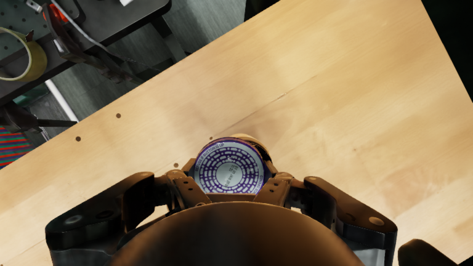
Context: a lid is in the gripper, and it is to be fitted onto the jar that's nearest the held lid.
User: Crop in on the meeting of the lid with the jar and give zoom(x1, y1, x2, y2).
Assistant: zoom(130, 96, 300, 266)
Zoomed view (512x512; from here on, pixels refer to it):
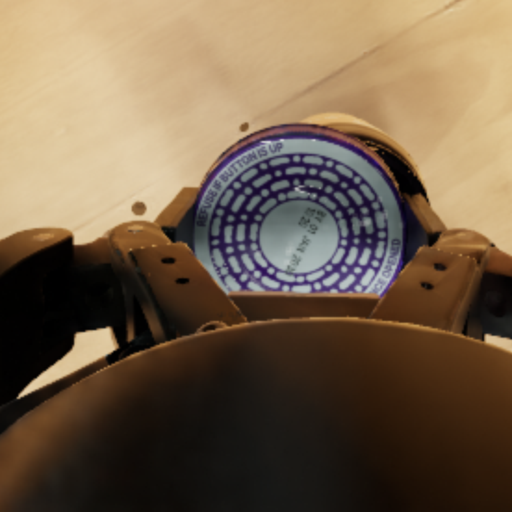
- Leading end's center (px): (299, 225)
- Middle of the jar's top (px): (347, 232)
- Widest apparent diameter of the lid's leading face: 212 px
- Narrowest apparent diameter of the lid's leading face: 196 px
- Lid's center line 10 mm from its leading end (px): (299, 239)
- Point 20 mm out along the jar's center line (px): (352, 251)
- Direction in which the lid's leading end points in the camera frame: [-0.04, -0.21, 0.98]
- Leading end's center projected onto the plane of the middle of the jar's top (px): (299, 216)
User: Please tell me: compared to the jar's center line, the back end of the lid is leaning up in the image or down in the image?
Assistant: Down
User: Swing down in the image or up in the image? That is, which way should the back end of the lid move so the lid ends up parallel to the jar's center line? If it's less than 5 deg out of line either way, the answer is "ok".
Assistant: Up
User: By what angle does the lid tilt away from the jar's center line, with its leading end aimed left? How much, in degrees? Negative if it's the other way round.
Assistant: 0.6
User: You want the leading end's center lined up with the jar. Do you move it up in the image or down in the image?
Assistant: Down
